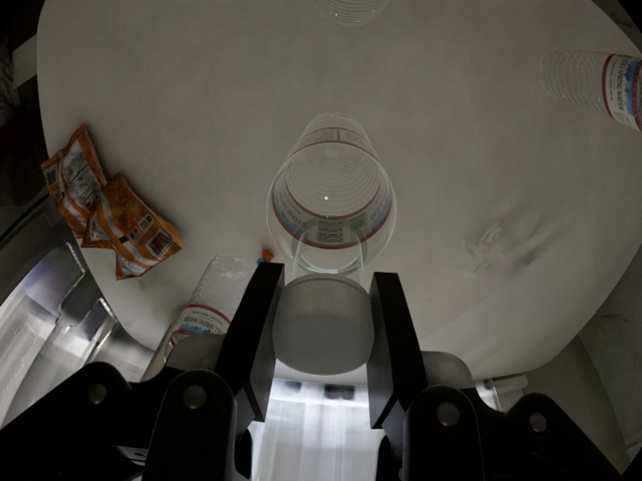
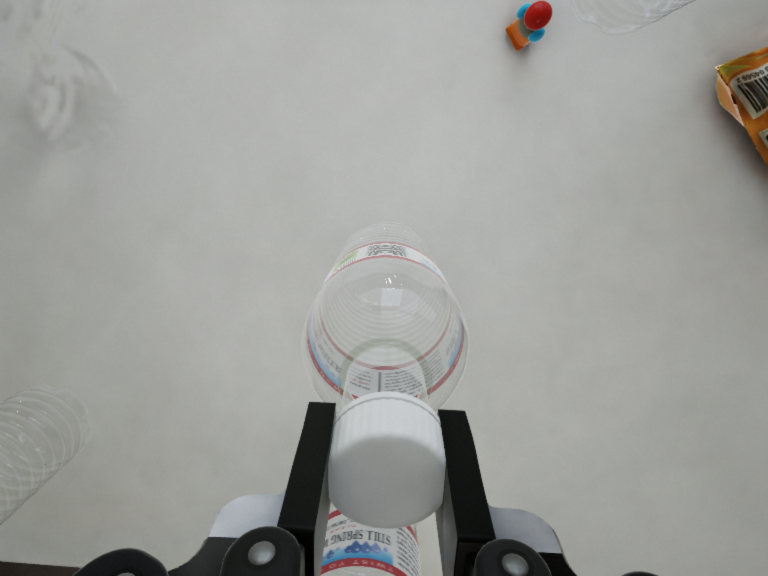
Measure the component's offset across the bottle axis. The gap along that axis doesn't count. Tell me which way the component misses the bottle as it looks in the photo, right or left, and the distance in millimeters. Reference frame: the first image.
Left, 1 millimeter
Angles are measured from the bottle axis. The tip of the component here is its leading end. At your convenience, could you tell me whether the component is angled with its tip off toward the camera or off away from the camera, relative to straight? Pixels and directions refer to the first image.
Away
